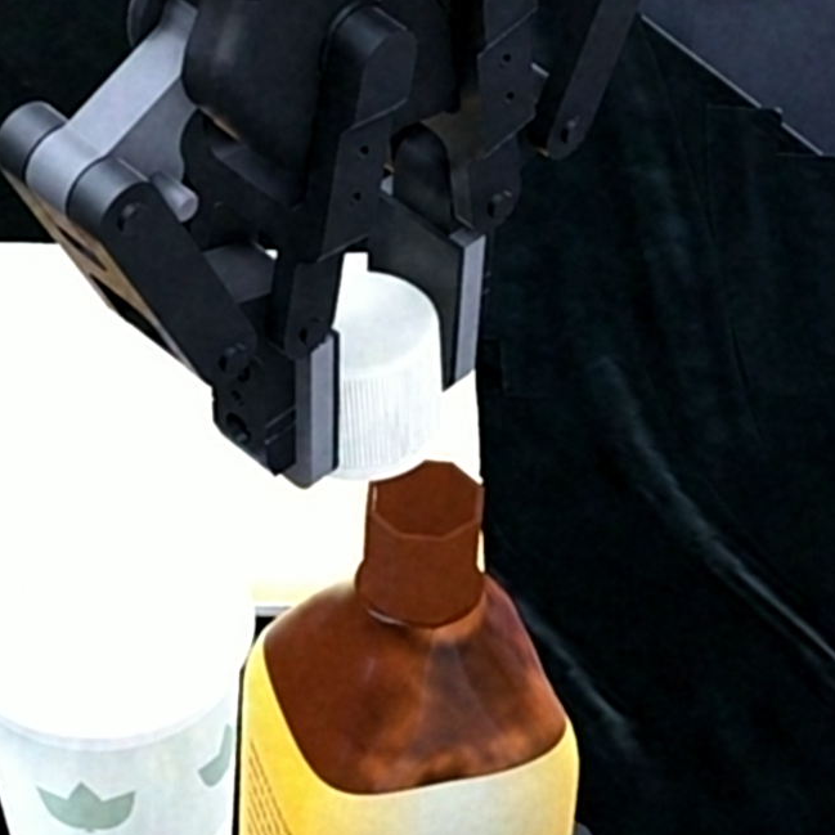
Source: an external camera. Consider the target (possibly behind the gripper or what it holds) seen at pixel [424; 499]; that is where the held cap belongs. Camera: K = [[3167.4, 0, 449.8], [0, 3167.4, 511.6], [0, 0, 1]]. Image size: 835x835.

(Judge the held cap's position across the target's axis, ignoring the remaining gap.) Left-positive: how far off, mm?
12.1 mm

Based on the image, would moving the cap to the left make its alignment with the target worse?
Yes

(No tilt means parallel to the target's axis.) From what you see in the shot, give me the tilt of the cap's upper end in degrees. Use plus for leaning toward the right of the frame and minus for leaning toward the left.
-5°

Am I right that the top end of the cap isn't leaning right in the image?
Yes

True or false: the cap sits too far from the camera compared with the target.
False

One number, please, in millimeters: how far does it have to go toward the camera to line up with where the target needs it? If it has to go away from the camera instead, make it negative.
-3.0 mm

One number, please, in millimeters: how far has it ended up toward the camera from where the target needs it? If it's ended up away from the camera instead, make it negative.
+3.0 mm
